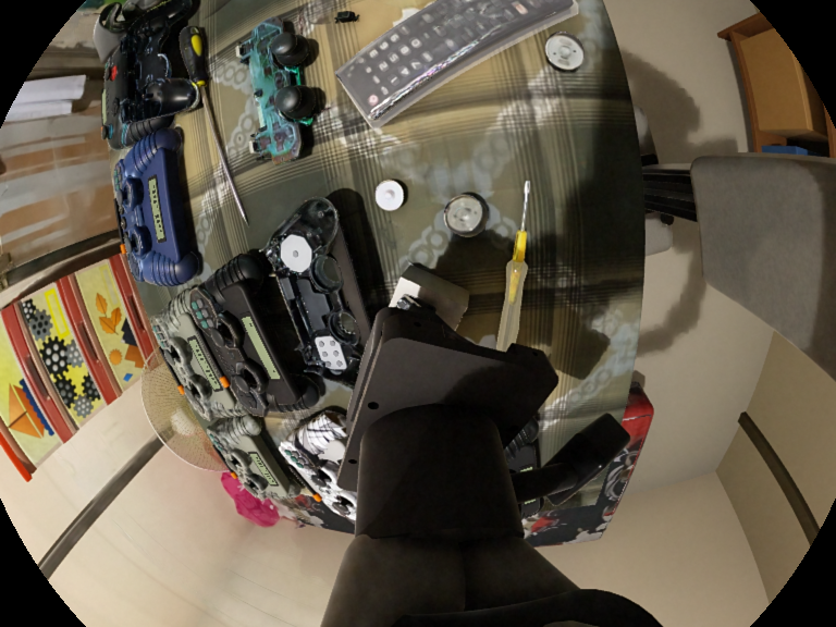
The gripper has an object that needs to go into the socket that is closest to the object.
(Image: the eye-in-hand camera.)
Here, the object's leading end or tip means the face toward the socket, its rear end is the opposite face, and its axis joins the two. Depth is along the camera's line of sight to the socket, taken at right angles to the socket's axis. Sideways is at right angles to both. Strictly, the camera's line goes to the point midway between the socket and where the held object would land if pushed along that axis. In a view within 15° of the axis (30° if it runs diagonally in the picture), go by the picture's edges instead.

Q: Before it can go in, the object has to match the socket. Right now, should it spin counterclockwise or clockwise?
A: counterclockwise
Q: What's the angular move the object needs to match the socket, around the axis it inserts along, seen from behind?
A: 14 degrees counterclockwise
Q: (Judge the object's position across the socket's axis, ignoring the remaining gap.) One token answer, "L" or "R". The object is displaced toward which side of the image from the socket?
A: L
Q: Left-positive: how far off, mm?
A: 4 mm
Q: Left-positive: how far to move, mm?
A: -4 mm
